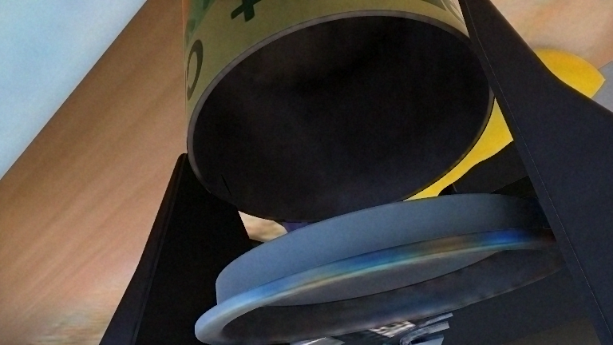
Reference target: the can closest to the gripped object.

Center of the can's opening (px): (343, 141)
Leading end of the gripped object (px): (373, 258)
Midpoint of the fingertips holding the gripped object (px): (322, 99)
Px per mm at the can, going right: 4.7
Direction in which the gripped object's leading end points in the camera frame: [-0.19, -0.89, 0.41]
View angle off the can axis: 51 degrees
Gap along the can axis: 26.1 mm
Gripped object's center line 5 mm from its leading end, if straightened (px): (380, 283)
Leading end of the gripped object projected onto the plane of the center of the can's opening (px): (344, 151)
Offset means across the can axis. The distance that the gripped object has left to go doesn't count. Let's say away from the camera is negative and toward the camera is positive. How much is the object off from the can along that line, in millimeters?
-3.5 mm
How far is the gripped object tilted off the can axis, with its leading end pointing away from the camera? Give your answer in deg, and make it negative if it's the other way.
-12
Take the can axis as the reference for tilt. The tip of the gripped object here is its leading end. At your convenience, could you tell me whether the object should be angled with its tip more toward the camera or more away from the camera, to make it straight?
Away
